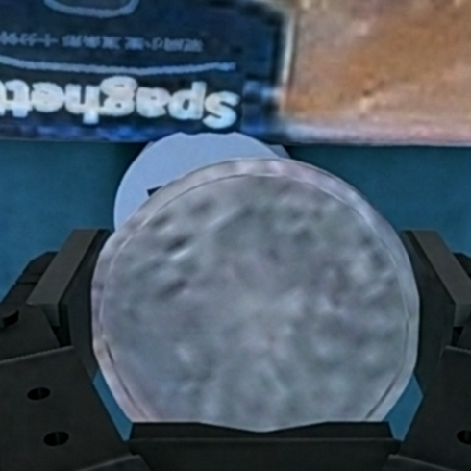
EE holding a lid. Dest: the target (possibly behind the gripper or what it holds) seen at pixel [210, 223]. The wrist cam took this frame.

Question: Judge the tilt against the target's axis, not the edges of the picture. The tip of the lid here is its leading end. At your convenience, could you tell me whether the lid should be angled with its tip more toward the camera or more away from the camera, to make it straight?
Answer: Toward

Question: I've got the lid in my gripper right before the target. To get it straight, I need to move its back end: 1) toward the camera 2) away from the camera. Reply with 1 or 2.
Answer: 2
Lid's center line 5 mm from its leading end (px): (254, 322)
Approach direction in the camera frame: [0.02, -0.38, 0.93]
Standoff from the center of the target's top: 87.2 mm
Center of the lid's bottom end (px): (254, 315)
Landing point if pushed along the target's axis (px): (262, 182)
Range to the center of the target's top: 22.9 cm

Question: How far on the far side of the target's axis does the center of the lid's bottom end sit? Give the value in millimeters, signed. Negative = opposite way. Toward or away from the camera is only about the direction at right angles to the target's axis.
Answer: -15.7
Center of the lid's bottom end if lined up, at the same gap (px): (174, 374)

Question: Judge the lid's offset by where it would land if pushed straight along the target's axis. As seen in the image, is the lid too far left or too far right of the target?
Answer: Too far right
